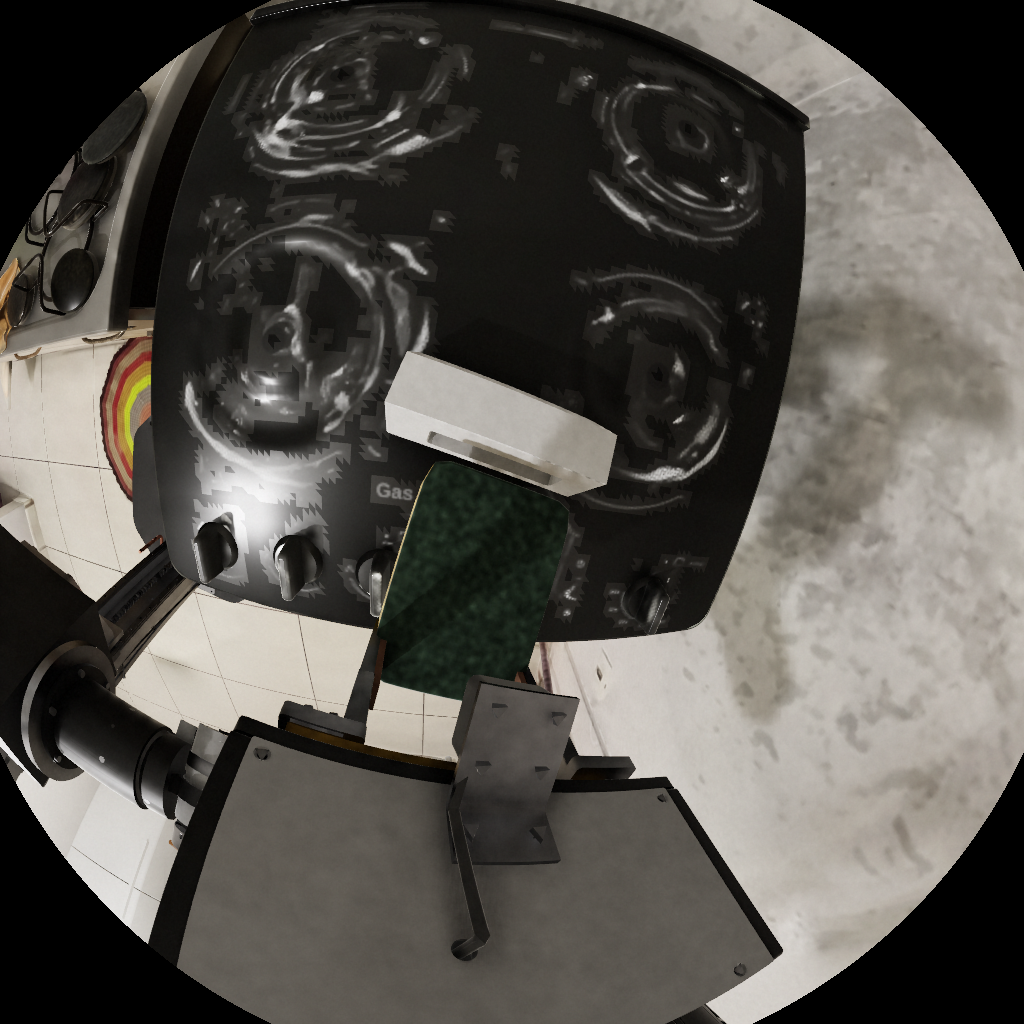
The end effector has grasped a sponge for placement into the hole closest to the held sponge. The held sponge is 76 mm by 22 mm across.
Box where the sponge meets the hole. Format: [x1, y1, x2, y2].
[210, 380, 690, 860]
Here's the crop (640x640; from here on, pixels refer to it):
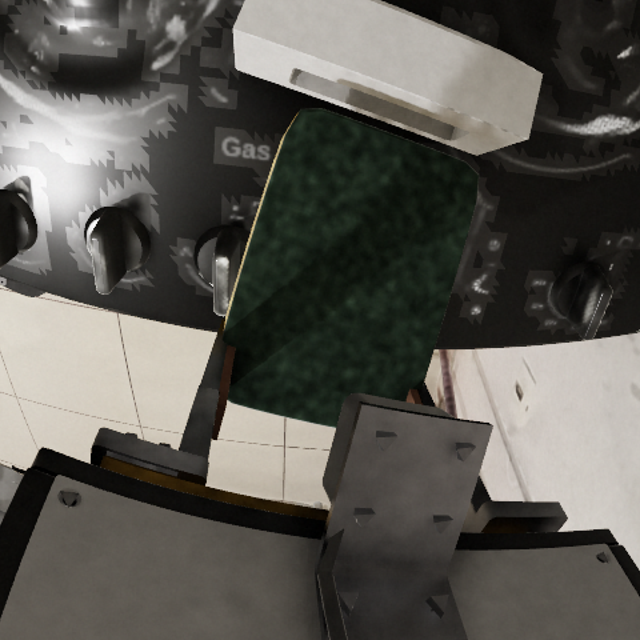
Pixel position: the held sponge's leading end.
(389, 137)
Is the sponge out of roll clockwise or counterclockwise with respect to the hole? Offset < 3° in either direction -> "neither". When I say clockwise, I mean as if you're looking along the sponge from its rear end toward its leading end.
neither
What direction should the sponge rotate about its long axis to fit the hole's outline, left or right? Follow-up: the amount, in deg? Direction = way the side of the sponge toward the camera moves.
Left, 1°
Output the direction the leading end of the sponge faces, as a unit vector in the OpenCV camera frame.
[0.28, -0.94, 0.17]
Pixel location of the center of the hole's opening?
(378, 106)
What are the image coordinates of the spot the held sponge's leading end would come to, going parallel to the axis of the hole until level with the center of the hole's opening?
(400, 101)
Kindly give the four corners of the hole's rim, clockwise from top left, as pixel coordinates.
(292, 66), (472, 133), (451, 141), (288, 83)
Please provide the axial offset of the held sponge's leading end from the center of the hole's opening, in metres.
0.0149 m
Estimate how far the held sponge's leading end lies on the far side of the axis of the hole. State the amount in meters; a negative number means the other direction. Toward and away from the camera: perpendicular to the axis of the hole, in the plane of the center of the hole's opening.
-0.0154
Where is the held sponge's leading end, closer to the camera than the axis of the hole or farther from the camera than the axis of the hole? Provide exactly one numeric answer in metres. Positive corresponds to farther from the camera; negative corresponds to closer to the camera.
-0.0154
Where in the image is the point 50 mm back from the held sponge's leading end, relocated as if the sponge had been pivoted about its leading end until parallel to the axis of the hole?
(351, 265)
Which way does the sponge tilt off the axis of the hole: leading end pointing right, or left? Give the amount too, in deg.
0°
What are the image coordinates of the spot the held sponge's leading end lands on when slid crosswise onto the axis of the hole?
(367, 140)
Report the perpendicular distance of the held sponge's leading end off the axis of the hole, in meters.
0.0173 m
